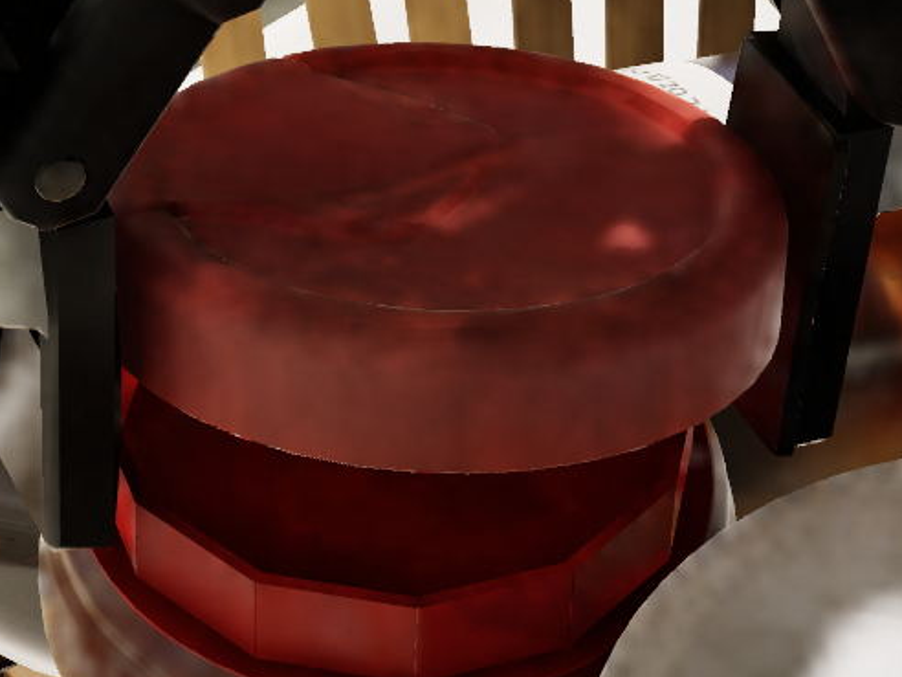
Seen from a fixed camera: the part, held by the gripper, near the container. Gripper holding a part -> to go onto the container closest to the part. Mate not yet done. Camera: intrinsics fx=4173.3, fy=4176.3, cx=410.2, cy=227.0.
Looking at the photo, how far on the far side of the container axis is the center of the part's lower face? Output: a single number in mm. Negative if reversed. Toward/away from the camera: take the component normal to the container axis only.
-0.2
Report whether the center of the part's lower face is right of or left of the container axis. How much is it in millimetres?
right, 3.5 mm
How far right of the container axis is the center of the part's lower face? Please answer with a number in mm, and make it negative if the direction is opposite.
3.5
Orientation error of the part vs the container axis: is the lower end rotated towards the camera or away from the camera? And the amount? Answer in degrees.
towards, 15.5°
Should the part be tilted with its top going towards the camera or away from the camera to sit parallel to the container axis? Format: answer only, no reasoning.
towards
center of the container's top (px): (396, 383)
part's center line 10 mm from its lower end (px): (439, 208)
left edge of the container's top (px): (95, 372)
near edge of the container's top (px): (386, 605)
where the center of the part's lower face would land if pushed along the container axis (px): (432, 386)
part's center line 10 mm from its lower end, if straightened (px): (439, 225)
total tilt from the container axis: 15.5°
